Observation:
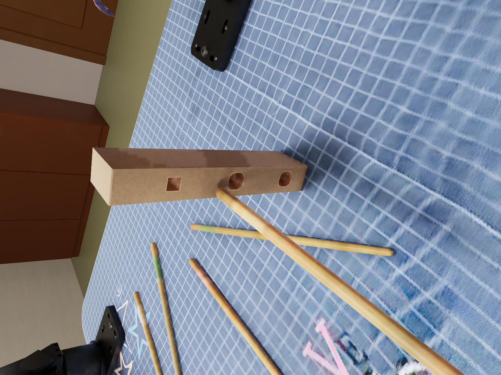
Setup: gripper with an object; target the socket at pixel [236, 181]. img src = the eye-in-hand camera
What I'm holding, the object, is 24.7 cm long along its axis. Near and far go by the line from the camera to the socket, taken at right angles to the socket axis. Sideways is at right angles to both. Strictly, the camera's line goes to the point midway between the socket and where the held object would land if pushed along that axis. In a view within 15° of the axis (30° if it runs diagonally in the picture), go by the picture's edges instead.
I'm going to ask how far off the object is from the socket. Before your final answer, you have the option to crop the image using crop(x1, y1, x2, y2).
crop(150, 120, 270, 240)
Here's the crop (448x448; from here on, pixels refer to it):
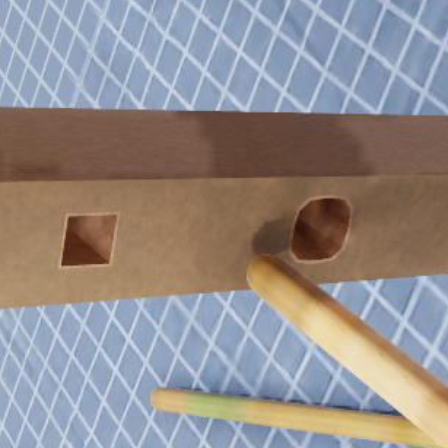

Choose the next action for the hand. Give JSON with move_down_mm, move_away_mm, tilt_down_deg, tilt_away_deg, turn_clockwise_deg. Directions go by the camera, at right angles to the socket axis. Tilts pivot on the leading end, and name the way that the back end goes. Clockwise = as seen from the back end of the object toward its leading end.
{"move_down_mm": -12.3, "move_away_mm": 14.6, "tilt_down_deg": -1, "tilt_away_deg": 1, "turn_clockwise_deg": 0}

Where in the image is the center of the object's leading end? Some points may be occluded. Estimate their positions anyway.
x=258, y=267

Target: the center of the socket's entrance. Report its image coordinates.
x=321, y=229

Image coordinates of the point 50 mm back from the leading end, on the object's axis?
x=426, y=401

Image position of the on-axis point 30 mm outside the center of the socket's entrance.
x=417, y=294

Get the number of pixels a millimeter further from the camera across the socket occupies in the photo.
3.9

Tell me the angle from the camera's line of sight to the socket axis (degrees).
42.6 degrees

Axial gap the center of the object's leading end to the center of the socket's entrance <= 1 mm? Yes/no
no

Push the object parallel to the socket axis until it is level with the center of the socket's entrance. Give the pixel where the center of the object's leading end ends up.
x=234, y=249

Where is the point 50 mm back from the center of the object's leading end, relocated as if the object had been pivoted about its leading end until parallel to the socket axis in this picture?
x=432, y=398

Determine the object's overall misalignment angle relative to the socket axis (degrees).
1.3 degrees
